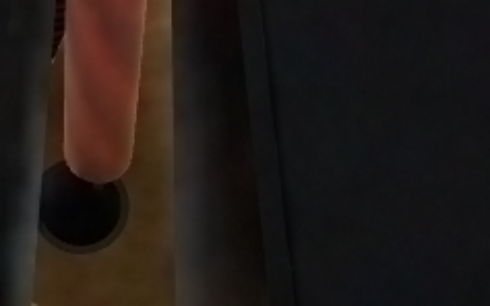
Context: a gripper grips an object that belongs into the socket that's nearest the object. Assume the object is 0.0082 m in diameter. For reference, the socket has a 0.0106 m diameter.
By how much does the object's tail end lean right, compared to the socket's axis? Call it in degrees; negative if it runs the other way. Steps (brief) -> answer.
Leading end at [98, 150]
30 mm back along its center line: [103, 46]
If it were straight, that would be at [100, 46]
The difference has a component of 3.4 px right
At about 9.38 px/mm, that's 3.4 / 9.38 = 0.4 mm
Its tail end leans asin(0.4 / 30) = 1° that way, so its leading end points left
Answer: 1

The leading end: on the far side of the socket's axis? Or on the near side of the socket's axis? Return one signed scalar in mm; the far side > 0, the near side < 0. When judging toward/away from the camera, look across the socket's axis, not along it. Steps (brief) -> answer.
Leading end at [98, 150], socket at [80, 205]
Gap along the axis ≈ 21.2 mm
Pushed straight in, it lands at [96, 211]
Its miss has a component of 6.5 px to the near side
Scale that way ≈ 7.62 px/mm
Offset = 6.5 / 7.62 = 0.9 mm
Answer: -0.9
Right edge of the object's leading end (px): [132, 151]
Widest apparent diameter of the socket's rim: 82 px
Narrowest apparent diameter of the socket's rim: 80 px
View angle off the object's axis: 21°
